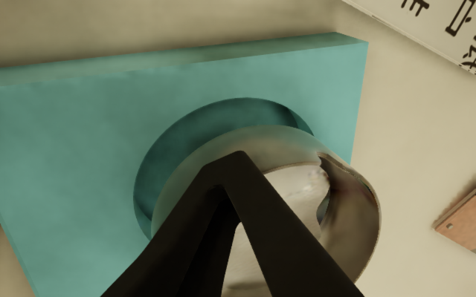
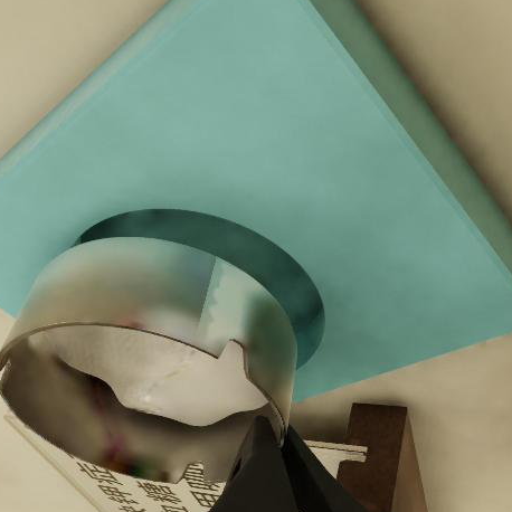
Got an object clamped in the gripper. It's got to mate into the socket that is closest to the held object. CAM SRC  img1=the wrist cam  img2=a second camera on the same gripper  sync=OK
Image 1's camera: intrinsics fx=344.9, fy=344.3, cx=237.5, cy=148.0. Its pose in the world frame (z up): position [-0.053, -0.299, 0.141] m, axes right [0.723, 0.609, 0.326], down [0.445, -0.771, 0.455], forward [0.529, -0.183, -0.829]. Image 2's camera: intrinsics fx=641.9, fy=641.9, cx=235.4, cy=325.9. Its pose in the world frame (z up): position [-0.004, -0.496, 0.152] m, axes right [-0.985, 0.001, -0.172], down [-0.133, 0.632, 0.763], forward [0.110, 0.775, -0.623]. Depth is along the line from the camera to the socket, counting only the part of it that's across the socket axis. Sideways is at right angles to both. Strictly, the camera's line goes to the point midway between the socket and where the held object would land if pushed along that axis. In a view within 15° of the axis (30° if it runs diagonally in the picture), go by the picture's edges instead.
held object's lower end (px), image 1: (250, 212)
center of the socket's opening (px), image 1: (234, 189)
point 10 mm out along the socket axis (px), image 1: (241, 203)
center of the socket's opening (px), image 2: (192, 312)
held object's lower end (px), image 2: (165, 332)
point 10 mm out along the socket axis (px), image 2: (185, 336)
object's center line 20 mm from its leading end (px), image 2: (148, 386)
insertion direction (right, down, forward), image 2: [0.17, -0.76, 0.62]
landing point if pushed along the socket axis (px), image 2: (173, 306)
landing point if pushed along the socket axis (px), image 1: (241, 197)

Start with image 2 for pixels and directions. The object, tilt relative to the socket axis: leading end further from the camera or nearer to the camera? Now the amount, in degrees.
0 deg
